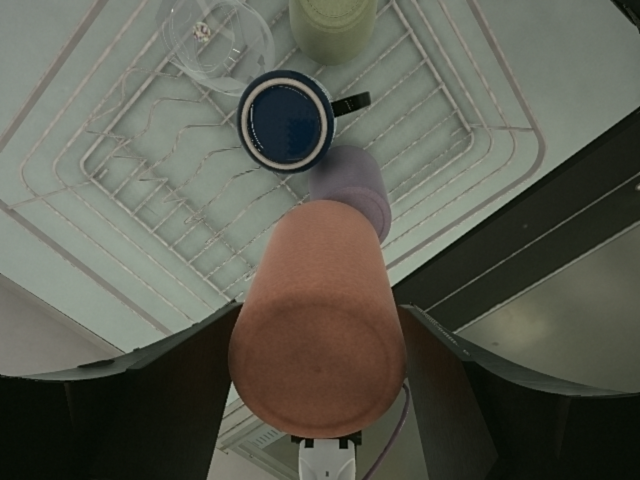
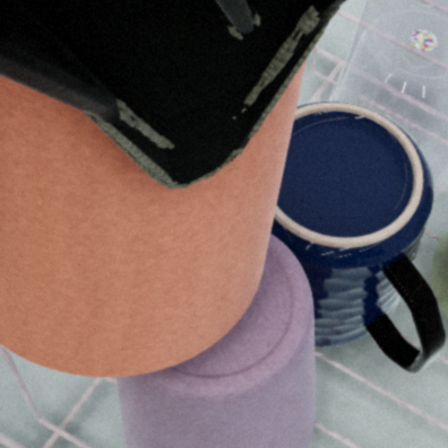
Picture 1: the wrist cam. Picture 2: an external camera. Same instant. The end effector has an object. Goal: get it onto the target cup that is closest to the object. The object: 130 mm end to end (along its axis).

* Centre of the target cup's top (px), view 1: x=353, y=223
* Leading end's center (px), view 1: x=324, y=256
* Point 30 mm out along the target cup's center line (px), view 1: x=356, y=239
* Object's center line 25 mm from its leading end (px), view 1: x=323, y=267
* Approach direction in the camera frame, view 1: [0.03, -0.42, 0.91]
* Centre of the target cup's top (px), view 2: x=213, y=300
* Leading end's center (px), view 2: x=116, y=236
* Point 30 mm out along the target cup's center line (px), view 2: x=210, y=256
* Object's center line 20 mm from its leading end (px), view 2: x=117, y=197
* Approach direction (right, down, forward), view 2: [-0.15, 0.45, 0.88]
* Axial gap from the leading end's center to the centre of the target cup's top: 13 mm
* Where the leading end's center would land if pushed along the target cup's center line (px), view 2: x=122, y=256
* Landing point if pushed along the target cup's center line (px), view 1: x=324, y=248

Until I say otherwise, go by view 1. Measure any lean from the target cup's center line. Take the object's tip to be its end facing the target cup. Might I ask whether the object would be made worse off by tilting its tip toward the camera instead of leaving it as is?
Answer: No

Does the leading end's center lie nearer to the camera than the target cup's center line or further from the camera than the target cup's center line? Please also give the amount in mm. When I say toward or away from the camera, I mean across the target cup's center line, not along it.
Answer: 20 mm further
